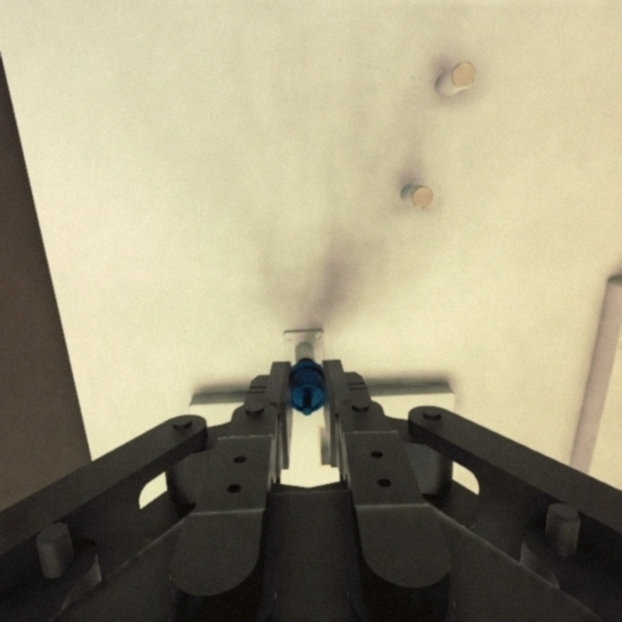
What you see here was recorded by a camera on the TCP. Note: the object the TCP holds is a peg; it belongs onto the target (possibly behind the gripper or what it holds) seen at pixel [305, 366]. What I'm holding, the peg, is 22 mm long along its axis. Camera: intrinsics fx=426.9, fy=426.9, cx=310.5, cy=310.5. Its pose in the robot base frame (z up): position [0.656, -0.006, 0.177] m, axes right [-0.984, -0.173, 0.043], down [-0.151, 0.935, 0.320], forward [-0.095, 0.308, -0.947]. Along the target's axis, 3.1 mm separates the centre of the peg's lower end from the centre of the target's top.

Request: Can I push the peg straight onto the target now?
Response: No. Tilt the peg's tail end 8.6° to the near side, pivoting on its leading end. Shift the peg 2.0 mm to the near side. Then guide it straight on.
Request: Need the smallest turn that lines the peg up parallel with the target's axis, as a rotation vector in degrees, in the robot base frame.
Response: [9, 0, 0]
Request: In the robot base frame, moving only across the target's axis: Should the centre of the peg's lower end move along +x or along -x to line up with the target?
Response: +x
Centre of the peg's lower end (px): (307, 374)
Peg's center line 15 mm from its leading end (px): (307, 399)
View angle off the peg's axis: 35.8°
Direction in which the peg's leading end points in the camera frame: [-0.02, -0.46, 0.89]
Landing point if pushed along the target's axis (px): (306, 370)
